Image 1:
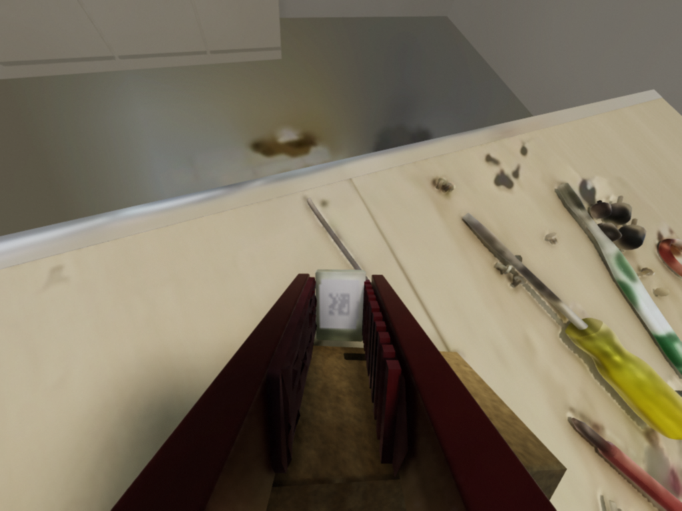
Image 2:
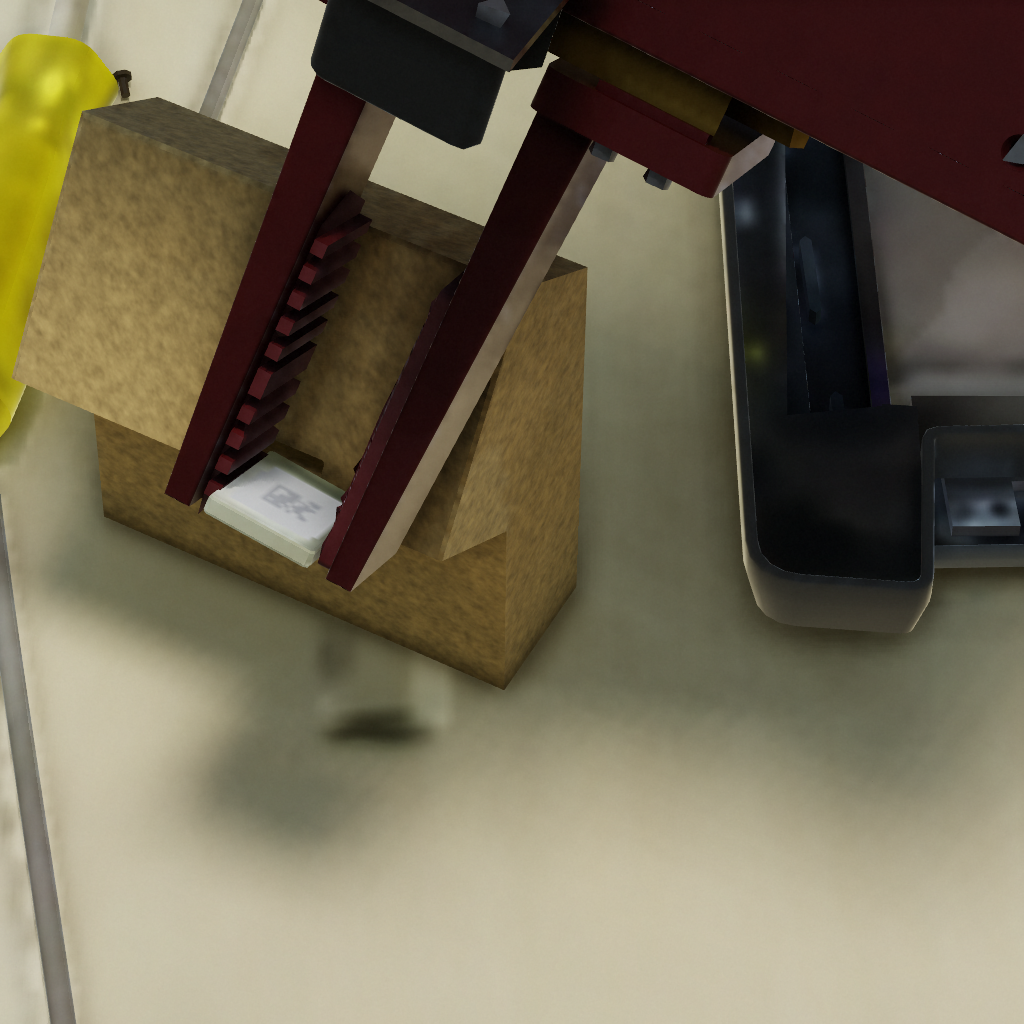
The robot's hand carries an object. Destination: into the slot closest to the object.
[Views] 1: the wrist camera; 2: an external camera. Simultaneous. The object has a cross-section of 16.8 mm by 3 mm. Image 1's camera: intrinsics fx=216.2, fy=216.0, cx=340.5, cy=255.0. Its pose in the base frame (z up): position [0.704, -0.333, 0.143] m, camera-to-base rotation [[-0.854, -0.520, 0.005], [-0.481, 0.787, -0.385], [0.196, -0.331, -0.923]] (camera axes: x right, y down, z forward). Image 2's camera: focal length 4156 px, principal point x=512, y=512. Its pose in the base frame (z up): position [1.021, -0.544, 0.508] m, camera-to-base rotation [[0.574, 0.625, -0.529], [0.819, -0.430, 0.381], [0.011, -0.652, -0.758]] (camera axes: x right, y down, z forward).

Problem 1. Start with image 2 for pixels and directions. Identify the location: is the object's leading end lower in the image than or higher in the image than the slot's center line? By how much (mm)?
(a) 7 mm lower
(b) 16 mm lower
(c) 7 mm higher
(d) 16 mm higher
a
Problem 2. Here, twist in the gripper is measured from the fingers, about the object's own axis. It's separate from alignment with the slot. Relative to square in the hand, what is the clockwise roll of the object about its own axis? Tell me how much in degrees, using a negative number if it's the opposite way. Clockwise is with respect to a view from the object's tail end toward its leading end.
1
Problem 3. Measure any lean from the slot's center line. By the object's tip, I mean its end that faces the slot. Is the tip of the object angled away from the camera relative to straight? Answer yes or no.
yes
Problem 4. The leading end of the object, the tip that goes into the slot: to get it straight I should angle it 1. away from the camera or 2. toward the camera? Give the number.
2
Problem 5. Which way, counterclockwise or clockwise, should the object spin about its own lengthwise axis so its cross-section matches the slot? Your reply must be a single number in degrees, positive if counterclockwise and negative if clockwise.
9
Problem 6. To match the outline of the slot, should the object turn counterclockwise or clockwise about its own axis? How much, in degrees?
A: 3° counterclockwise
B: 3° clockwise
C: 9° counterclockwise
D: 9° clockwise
C
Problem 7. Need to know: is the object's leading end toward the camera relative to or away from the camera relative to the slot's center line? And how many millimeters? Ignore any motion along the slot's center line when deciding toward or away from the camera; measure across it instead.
toward, 9 mm
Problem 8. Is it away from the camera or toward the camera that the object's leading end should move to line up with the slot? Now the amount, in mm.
away, 9 mm
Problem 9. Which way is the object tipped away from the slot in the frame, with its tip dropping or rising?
rising
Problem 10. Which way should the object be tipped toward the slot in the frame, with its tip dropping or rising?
dropping
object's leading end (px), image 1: x=339, y=339
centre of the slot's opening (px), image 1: x=366, y=357
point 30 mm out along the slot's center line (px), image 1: x=382, y=283
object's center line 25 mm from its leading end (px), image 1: x=340, y=272
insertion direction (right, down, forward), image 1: [-0.15, 0.96, 0.24]
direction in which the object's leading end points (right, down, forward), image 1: [-0.02, 0.97, 0.22]
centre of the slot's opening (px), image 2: x=269, y=451
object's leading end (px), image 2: x=317, y=485
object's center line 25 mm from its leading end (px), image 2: x=259, y=530
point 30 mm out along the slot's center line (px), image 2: x=174, y=486
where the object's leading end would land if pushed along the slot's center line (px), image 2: x=340, y=476
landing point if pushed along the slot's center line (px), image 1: x=336, y=357
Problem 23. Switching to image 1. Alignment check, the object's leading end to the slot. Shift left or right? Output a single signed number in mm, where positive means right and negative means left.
11
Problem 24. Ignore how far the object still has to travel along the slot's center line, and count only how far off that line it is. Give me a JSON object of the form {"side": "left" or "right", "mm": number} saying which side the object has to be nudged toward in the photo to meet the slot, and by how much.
{"side": "right", "mm": 11}
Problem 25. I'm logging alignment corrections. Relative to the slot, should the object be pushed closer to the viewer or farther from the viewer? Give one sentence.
It should be pushed farther from the viewer.
